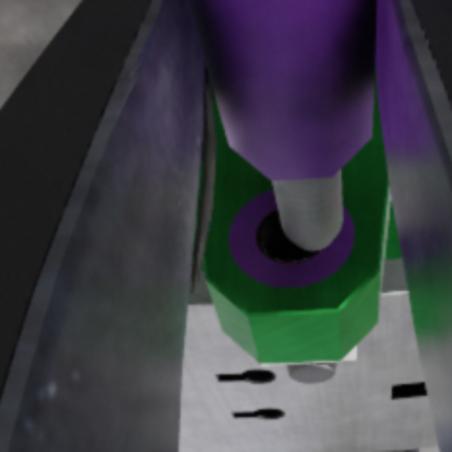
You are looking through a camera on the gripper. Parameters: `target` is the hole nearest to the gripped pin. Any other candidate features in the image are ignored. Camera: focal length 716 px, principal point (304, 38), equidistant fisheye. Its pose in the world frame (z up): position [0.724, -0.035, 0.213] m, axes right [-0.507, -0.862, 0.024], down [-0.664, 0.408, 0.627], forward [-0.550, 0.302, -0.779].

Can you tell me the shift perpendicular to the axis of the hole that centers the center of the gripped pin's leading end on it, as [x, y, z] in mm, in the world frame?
[1.4, 3.0, -3.0]
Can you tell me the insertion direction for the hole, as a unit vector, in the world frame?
[-0.90, 0.44, 0.01]
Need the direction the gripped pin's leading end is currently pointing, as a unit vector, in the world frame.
[-0.87, 0.44, -0.22]
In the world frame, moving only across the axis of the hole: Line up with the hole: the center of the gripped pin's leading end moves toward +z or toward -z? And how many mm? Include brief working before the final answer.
Move to the right ≈ -3.0 mm, along [-0.44, -0.89, -0.09]
Move away from the viewer ≈ 3.3 mm, along [0.03, 0.08, -1.00]
z: -3.0 × -0.09 + 3.3 × -1.0 = -3.0 mm
=> 3.0 mm -z
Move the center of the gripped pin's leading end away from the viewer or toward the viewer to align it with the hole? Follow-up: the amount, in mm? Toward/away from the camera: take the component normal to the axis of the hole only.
3.3 mm away
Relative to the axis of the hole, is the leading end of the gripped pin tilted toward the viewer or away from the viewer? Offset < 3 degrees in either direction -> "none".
Away
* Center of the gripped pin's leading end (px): (313, 231)
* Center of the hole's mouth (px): (291, 234)
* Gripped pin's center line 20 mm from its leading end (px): (304, 161)
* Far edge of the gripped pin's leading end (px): (310, 209)
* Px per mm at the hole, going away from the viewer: 5.6
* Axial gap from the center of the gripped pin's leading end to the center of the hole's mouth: 4.7 mm
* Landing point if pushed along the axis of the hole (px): (315, 250)
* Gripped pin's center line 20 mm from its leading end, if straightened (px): (301, 128)
